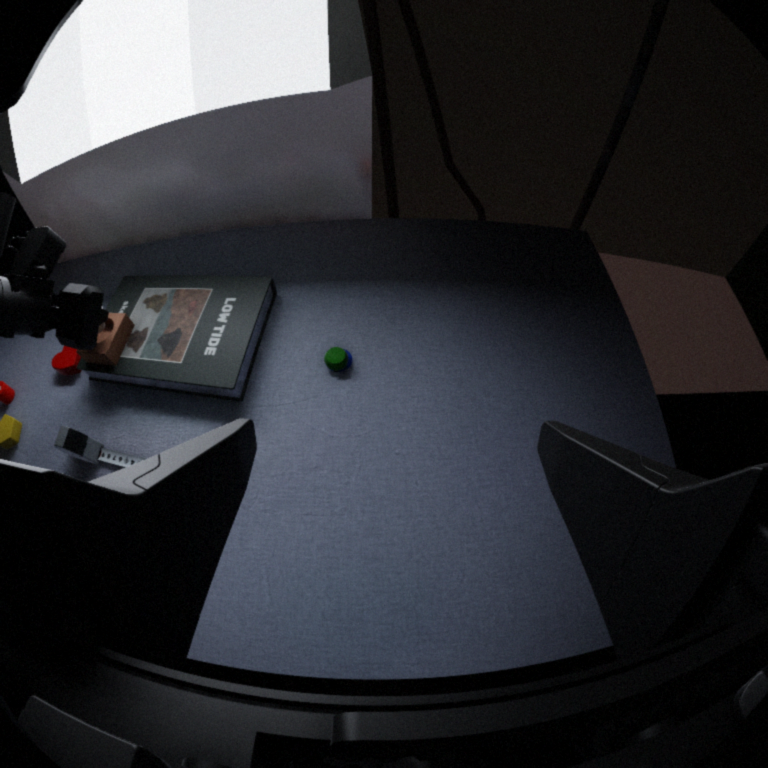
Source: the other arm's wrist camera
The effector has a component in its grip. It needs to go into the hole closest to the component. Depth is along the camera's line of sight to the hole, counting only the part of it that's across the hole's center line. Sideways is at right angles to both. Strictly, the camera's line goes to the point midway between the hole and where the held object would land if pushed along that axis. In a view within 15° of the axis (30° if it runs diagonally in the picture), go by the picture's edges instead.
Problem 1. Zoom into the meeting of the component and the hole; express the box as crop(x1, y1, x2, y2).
crop(40, 260, 140, 360)
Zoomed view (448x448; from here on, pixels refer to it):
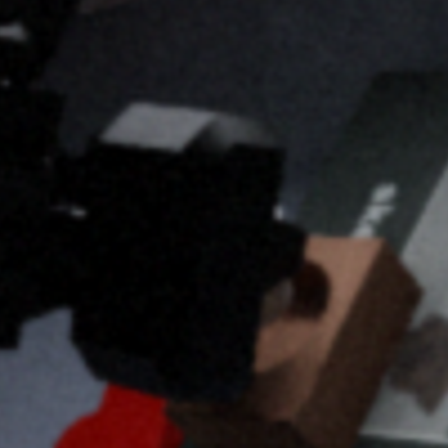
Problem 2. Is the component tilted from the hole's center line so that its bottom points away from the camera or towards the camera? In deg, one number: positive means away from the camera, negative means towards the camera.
-2
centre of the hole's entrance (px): x=276, y=315
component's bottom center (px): x=264, y=304
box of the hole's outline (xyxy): [225, 260, 330, 372]
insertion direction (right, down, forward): [-0.02, 0.47, 0.88]
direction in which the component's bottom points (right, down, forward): [-0.01, 0.50, 0.86]
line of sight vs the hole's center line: 53°
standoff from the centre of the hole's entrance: 4.8 mm
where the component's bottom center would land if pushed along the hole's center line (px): x=273, y=314
